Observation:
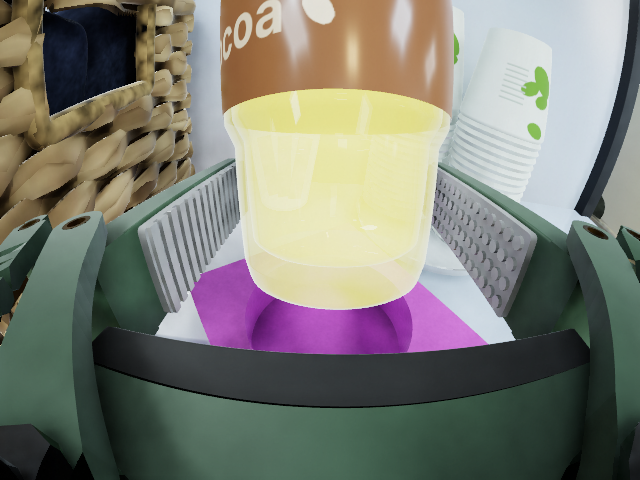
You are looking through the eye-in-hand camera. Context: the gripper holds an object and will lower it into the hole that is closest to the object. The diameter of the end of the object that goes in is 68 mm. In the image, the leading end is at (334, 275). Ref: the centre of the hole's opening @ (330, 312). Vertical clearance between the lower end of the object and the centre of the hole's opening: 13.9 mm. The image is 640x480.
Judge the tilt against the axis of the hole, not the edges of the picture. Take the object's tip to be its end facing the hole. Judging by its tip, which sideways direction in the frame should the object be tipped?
Left
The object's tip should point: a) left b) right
a
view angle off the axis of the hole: 37 deg
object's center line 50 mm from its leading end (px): (337, 142)
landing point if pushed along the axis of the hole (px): (330, 298)
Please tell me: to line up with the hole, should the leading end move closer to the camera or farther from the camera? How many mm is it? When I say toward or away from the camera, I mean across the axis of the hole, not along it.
closer, 8 mm
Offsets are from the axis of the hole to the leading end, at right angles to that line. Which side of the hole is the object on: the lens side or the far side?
the far side
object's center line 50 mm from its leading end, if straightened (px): (350, 150)
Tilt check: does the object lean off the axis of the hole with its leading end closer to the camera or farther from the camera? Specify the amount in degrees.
closer, 23 deg
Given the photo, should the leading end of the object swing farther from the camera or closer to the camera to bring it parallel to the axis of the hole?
farther
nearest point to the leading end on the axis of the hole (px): (334, 290)
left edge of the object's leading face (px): (259, 271)
